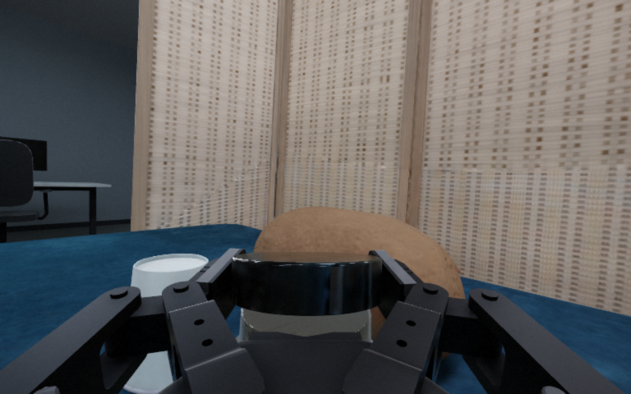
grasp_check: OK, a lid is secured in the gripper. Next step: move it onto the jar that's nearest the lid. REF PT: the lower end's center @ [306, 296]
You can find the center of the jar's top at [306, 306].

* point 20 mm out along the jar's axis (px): [308, 262]
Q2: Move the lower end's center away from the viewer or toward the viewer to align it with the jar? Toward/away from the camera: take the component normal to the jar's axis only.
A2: away
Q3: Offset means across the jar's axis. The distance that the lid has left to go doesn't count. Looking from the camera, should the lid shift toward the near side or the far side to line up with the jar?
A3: Far side
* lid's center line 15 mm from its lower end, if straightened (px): [308, 262]
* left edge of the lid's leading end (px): [232, 295]
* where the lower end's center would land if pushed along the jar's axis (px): [306, 309]
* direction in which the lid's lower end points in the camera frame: [-0.01, 0.99, -0.12]
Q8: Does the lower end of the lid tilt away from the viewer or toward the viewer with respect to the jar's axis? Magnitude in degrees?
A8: toward, 10°
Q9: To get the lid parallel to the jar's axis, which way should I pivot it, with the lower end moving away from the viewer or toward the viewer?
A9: away
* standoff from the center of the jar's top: 6 mm
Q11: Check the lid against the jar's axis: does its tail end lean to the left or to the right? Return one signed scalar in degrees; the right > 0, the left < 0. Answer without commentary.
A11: -1
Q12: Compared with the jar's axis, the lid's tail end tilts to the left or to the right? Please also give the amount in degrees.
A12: left, 1°
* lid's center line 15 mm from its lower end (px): [307, 261]
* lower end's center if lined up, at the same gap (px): [307, 293]
